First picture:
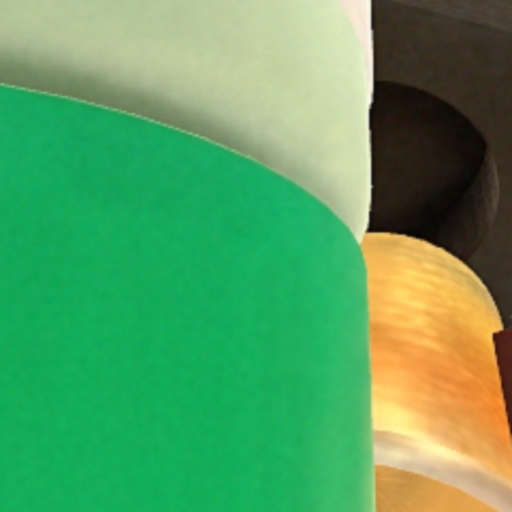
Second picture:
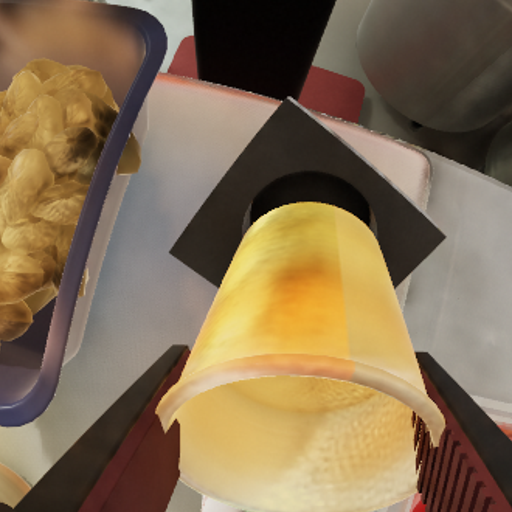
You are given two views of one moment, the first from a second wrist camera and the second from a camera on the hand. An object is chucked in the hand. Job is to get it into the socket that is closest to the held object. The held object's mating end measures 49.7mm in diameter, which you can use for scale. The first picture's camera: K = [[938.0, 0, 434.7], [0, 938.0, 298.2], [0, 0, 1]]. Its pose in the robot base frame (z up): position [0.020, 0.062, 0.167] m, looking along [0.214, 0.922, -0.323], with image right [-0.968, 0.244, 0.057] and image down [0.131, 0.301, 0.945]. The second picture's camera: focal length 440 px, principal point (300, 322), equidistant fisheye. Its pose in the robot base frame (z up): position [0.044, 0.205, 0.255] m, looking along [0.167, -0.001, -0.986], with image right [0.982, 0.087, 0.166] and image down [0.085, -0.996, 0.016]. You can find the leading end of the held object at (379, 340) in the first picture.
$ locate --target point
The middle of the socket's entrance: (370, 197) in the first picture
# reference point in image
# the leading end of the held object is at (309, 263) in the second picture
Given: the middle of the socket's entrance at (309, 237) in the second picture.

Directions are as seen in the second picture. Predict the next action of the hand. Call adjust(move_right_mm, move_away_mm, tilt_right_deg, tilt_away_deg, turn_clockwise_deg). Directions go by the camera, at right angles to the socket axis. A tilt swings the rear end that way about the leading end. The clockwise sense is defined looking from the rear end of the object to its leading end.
adjust(-0.3, 5.1, 1, -12, 0)
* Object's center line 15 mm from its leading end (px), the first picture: (374, 385)
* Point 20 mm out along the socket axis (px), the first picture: (370, 253)
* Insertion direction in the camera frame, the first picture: [-0.05, -0.64, 0.77]
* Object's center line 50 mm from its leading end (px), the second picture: (303, 385)
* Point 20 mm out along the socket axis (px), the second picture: (309, 255)
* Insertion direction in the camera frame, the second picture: [0.03, -0.50, 0.86]
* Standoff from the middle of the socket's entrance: 40.4 mm
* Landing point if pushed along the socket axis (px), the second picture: (310, 225)
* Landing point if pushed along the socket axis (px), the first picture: (378, 216)

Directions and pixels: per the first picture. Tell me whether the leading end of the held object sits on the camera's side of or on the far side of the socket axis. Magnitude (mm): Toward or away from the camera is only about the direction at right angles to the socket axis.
Far side, 4.8 mm

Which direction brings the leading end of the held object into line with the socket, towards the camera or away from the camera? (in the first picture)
Towards
